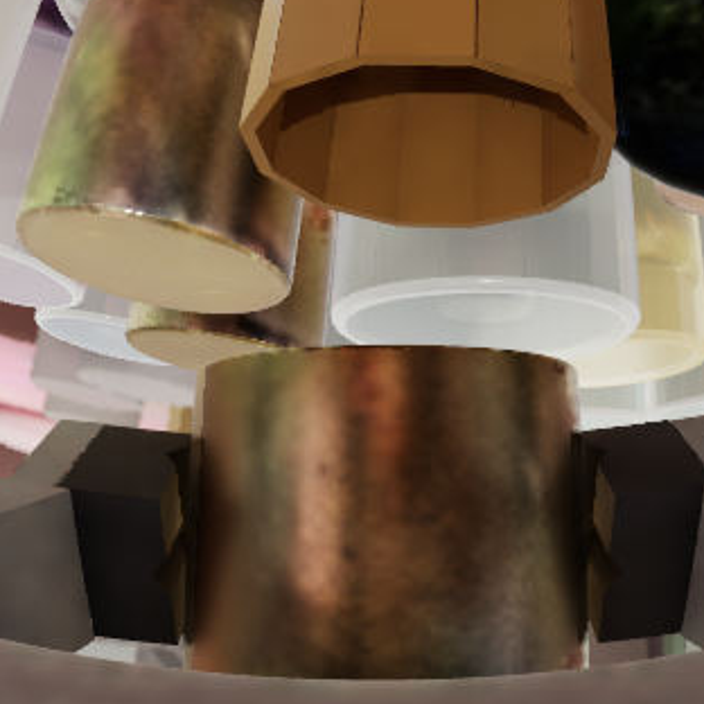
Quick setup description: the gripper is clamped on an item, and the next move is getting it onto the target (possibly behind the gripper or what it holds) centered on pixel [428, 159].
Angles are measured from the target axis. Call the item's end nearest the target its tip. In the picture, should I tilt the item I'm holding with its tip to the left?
No
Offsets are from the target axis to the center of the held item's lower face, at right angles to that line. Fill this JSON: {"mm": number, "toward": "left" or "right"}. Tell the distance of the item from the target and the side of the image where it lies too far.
{"mm": 2.6, "toward": "left"}
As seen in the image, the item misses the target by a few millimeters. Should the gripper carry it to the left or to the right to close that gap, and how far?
To the right, 2.6 mm
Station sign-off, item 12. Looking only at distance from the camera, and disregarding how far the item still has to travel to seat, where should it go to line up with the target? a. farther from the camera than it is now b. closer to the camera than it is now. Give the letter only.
b
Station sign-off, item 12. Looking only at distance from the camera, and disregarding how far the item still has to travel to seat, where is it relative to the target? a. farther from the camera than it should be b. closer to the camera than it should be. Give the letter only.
a
